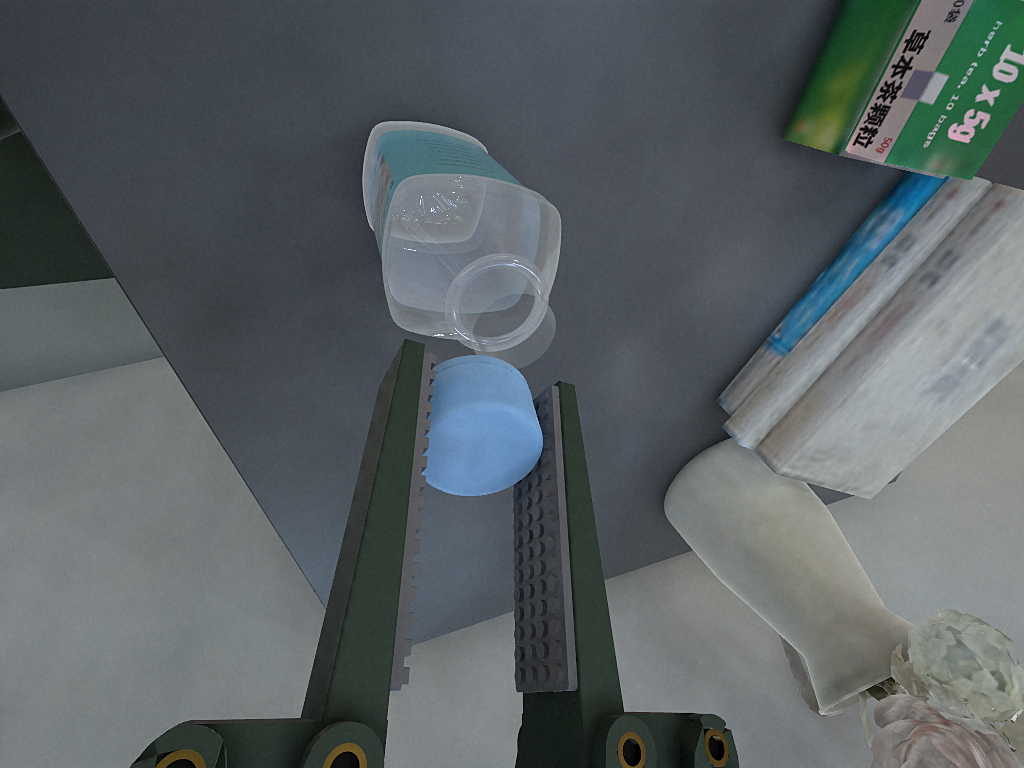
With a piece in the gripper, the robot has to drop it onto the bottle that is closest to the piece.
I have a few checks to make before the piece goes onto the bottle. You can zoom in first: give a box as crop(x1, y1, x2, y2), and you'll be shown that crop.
crop(210, 150, 600, 540)
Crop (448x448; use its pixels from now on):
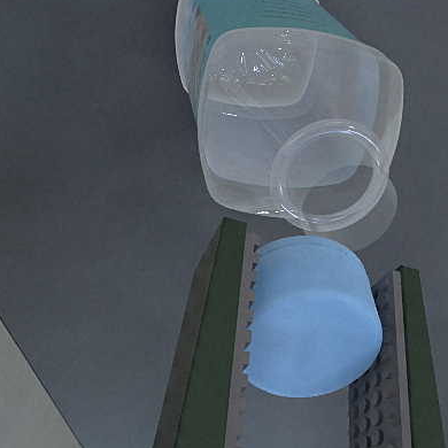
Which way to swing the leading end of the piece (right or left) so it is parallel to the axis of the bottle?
Left
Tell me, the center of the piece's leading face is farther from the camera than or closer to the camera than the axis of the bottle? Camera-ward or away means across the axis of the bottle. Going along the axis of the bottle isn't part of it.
Farther
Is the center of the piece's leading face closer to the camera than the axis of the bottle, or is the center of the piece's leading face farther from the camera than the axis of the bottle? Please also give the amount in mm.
2 mm farther
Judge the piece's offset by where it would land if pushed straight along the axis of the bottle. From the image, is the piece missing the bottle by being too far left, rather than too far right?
Yes
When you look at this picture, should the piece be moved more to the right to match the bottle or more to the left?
right
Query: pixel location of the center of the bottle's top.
[331, 179]
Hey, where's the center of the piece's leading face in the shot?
[299, 291]
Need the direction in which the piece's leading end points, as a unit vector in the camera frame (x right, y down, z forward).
[-0.17, -0.61, 0.77]
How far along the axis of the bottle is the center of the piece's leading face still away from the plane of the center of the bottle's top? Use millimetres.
34 mm
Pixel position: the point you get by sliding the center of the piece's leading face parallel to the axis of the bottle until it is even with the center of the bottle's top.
[270, 216]
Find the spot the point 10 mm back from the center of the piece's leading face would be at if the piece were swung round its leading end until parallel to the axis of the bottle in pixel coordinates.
[310, 319]
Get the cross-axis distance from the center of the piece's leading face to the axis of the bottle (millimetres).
19
